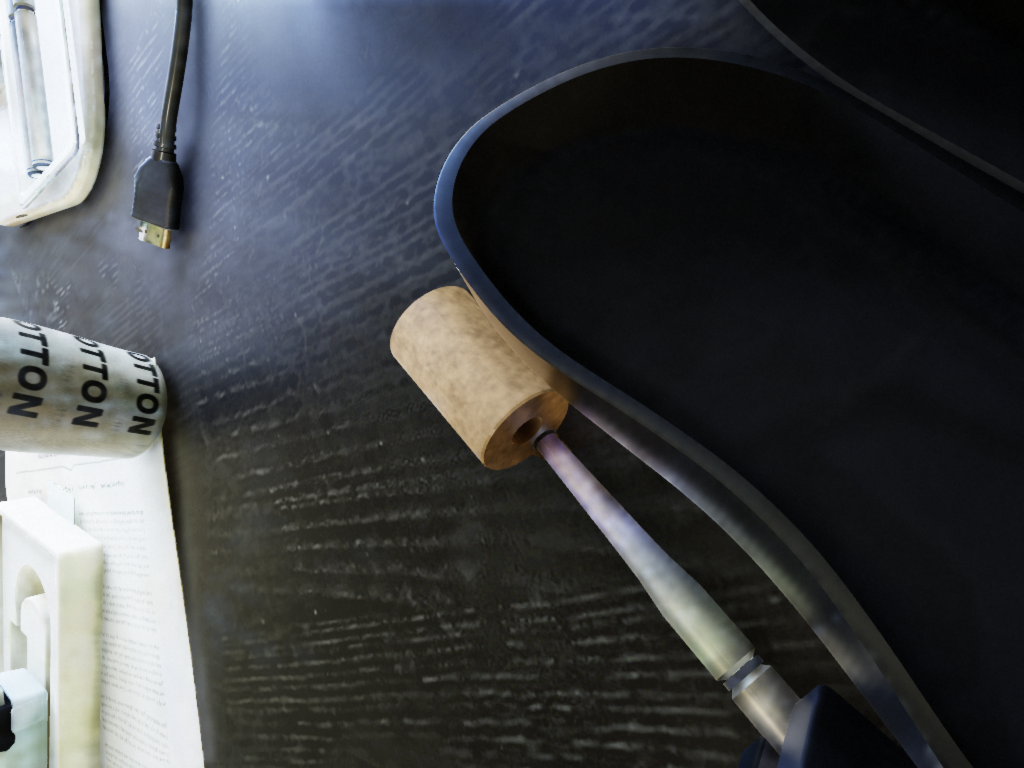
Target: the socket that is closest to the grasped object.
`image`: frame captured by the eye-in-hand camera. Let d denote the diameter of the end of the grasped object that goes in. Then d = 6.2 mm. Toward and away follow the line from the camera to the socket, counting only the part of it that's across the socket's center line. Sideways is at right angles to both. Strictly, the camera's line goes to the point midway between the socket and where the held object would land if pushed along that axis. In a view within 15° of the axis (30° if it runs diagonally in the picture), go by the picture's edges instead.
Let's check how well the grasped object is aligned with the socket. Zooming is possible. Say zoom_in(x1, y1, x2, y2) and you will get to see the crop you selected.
zoom_in(470, 390, 650, 570)
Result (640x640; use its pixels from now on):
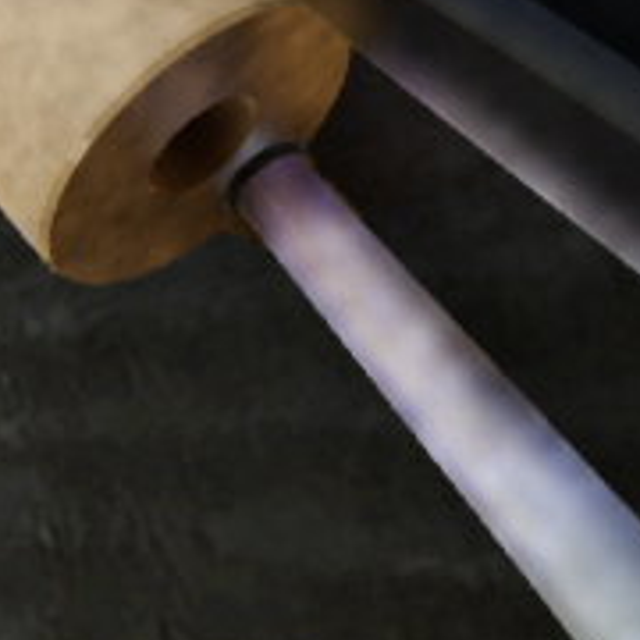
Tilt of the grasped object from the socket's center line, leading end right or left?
right
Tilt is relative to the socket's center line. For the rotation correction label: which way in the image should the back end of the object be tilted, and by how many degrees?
Right, 2°
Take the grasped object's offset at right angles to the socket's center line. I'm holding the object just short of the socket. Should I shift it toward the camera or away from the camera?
I should shift it toward the camera.
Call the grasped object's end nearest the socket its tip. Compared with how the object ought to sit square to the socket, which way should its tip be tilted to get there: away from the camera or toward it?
Away from the camera
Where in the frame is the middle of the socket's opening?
(203, 147)
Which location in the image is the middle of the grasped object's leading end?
(260, 172)
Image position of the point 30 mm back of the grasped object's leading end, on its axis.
(578, 546)
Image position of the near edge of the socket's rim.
(183, 125)
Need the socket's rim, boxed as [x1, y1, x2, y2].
[148, 96, 256, 196]
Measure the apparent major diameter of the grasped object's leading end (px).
100 px
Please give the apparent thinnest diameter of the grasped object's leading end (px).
37 px
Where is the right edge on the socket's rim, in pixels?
(254, 101)
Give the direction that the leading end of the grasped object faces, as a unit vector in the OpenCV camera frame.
[-0.58, -0.68, 0.45]
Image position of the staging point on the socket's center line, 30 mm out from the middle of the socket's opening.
(540, 522)
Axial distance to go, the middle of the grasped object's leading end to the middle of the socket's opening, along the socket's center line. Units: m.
0.0004 m
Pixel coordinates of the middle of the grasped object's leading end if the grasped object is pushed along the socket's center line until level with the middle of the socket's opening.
(256, 168)
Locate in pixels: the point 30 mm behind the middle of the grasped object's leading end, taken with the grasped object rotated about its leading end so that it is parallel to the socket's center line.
(588, 533)
